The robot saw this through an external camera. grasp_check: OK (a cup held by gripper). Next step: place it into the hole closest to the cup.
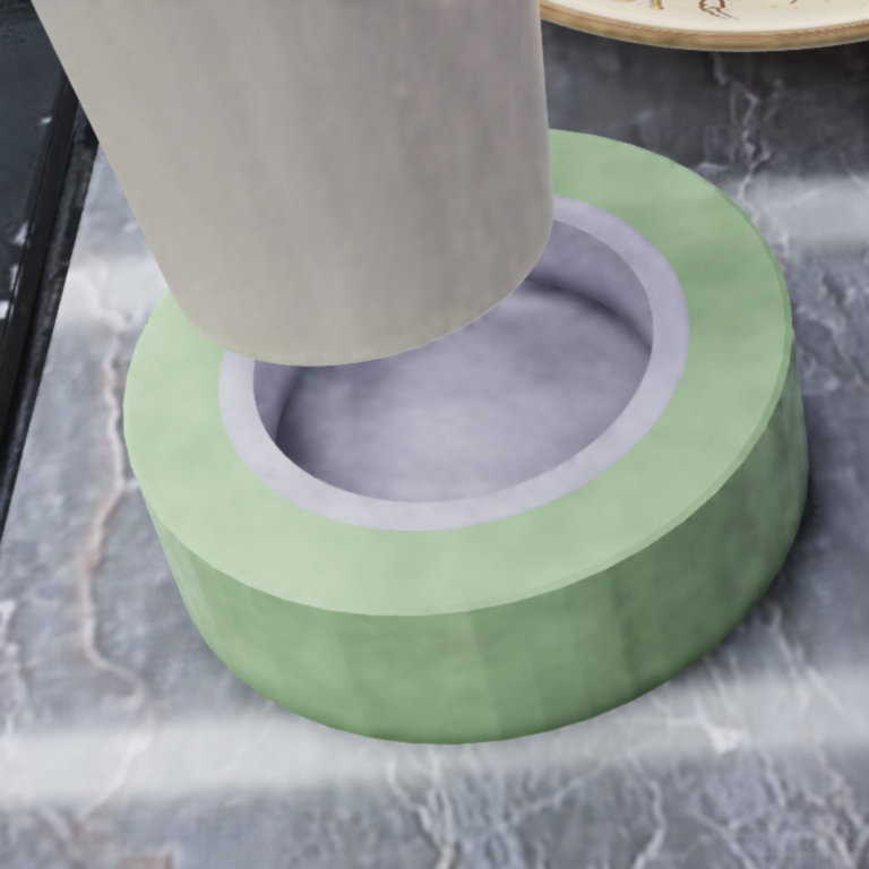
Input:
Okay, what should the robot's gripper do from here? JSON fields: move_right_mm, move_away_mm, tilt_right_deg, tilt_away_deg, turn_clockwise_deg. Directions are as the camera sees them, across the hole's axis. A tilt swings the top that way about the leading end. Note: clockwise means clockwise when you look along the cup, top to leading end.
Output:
{"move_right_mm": 9.3, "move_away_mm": -7.6, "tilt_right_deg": 0, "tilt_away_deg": -7, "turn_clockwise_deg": 0}

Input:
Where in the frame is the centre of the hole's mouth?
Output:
[451, 349]

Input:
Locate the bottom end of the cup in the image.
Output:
[364, 251]

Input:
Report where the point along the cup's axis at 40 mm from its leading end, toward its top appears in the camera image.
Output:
[307, 33]

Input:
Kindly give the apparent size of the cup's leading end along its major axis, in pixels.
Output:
382 px

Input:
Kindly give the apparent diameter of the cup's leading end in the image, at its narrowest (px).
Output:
217 px

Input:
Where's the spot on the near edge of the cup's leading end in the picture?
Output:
[392, 362]

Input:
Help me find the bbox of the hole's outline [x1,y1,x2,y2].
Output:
[254, 211, 653, 501]

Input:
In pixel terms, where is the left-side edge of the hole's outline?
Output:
[254, 400]

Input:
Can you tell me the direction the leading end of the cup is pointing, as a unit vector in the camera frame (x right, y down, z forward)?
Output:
[0.20, 0.76, 0.62]

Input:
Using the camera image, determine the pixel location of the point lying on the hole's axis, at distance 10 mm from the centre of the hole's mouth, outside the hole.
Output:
[440, 304]

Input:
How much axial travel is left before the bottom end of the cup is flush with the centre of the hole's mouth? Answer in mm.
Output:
18 mm

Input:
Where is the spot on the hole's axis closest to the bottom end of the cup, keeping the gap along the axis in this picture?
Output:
[431, 267]

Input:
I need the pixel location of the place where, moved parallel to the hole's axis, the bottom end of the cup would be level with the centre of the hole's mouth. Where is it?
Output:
[386, 332]
